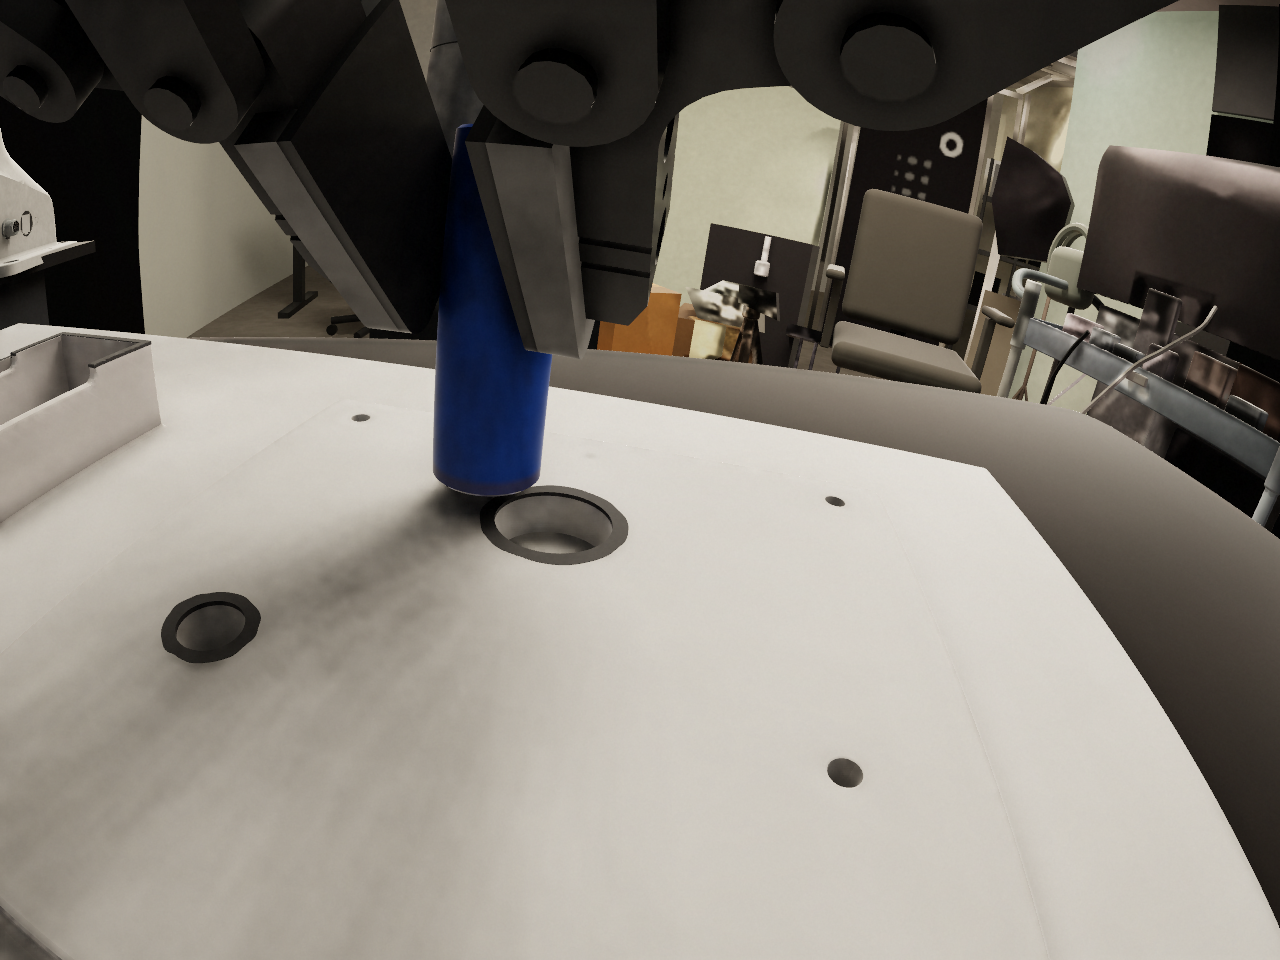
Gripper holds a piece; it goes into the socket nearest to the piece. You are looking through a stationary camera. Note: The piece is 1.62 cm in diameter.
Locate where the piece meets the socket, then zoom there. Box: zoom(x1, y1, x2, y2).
zoom(250, 200, 670, 620)
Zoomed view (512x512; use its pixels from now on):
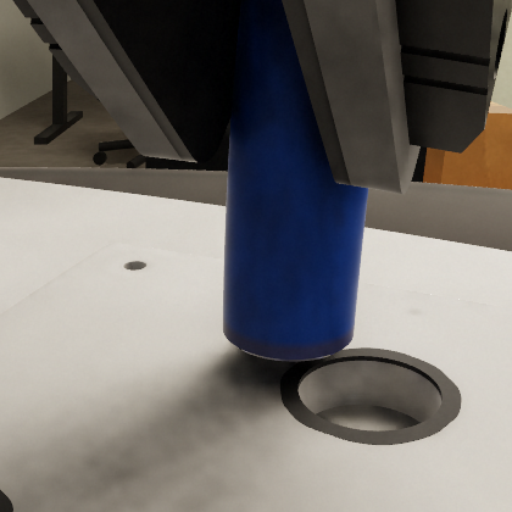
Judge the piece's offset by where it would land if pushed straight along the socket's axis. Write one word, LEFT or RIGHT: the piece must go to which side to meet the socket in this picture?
RIGHT
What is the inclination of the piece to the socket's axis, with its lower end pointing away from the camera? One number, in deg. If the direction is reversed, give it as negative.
-1
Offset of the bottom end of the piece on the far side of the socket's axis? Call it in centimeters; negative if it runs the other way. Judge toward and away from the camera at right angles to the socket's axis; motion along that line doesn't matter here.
0.65
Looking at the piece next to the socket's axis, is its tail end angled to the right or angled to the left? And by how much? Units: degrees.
Right, 1 deg
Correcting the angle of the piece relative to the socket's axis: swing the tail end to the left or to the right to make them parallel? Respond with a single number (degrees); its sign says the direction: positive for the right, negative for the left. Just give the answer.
-1
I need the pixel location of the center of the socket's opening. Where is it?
(370, 390)
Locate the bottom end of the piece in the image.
(288, 332)
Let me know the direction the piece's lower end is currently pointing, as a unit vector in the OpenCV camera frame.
[-0.15, 0.89, 0.42]
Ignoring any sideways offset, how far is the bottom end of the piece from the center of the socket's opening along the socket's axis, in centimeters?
0.38 cm
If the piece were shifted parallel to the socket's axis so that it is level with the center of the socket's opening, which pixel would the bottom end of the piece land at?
(287, 359)
